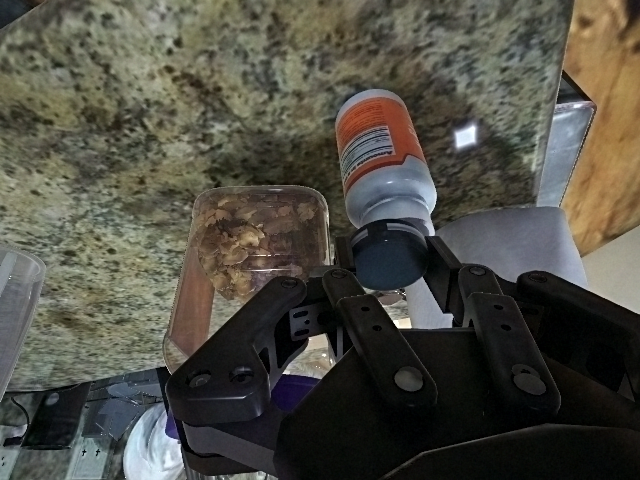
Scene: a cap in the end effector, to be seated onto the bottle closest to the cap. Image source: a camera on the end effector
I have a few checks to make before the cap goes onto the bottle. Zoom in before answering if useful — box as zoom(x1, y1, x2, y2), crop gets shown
zoom(320, 130, 510, 320)
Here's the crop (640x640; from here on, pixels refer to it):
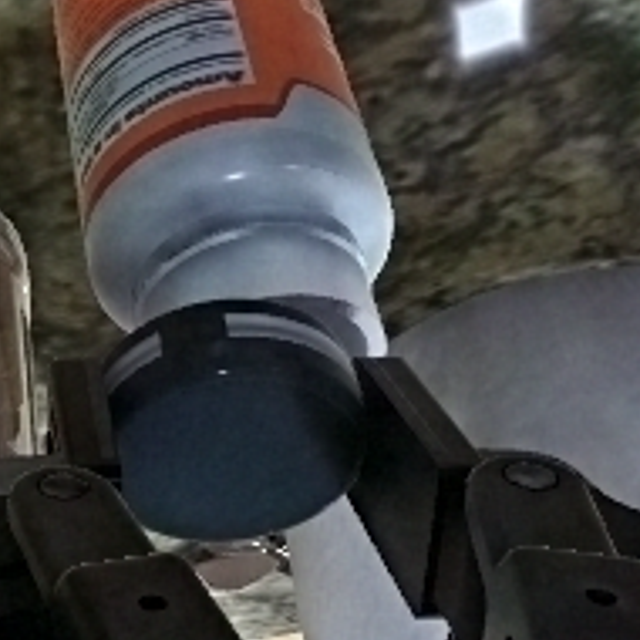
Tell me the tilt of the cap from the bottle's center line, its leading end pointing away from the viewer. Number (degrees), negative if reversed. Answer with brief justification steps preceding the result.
Leading end at (219, 394)
10 mm back along its center line: (229, 444)
If it were straight, that would be at (230, 450)
The difference has a component of 6.0 px toward the viewer
At about 3.6 px/mm, that's 6.0 / 3.6 = 1.7 mm
Its back end leans asin(1.7 / 10) = 10° that way, so its leading end points away from the viewer
Answer: 10
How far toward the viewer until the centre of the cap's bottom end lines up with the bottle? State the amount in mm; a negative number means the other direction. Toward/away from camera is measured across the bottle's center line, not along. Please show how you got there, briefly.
Leading end at (219, 394), bottle at (266, 369)
Gap along the axis ≈ 5.8 mm
Pushed straight on, it lands at (212, 363)
Its miss has a component of 17.9 px toward the viewer
Scale that way ≈ 3.72 px/mm
Offset = 17.9 / 3.72 = 4.8 mm
Answer: -4.8
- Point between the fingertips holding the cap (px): (219, 413)
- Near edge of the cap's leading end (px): (196, 300)
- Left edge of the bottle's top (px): (150, 394)
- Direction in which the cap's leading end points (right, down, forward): [0.00, -0.70, 0.71]
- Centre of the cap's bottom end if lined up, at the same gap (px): (273, 400)
